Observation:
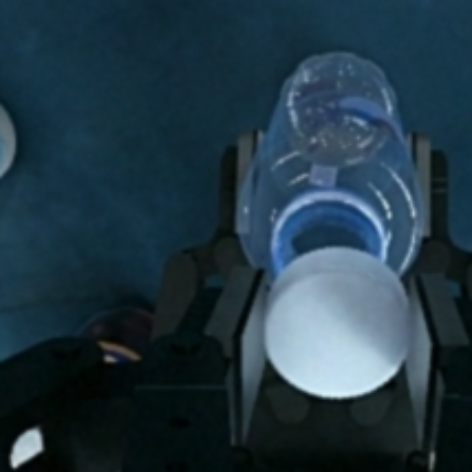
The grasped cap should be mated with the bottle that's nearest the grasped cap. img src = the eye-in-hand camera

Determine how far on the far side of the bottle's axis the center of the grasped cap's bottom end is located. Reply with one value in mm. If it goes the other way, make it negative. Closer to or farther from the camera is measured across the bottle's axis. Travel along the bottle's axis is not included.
-3.1
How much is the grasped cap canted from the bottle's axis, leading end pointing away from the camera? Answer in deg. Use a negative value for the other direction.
4
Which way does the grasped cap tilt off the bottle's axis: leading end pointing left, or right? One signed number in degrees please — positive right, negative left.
1
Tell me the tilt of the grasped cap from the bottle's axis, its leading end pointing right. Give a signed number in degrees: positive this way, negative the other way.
1
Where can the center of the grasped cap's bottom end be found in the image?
[337, 313]
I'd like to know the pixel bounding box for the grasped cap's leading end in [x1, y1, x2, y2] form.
[266, 246, 408, 374]
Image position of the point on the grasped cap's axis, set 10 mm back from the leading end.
[336, 332]
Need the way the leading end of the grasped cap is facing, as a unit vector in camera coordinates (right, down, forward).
[0.01, -0.14, 0.99]
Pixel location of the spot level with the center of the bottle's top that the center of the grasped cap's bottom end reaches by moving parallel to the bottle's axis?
[339, 257]
